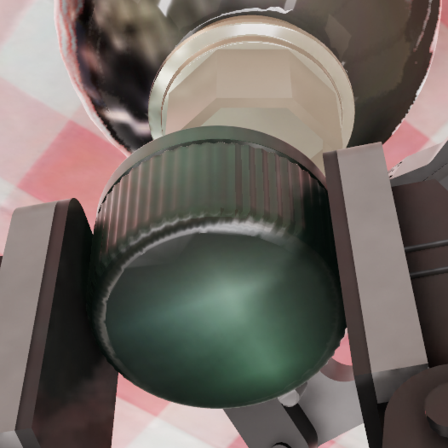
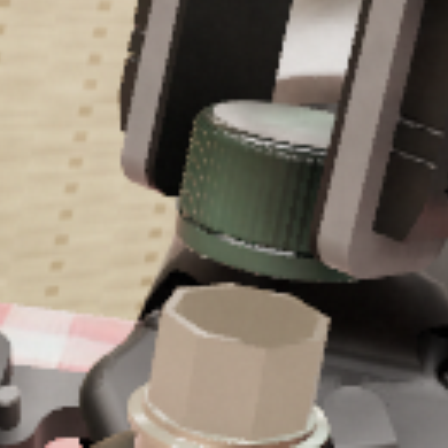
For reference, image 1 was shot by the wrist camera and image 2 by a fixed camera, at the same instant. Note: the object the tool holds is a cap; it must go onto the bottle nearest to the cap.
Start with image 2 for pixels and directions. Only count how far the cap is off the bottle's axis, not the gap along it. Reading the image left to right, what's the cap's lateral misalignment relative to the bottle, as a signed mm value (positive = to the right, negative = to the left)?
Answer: +2.9 mm

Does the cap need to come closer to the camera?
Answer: No.
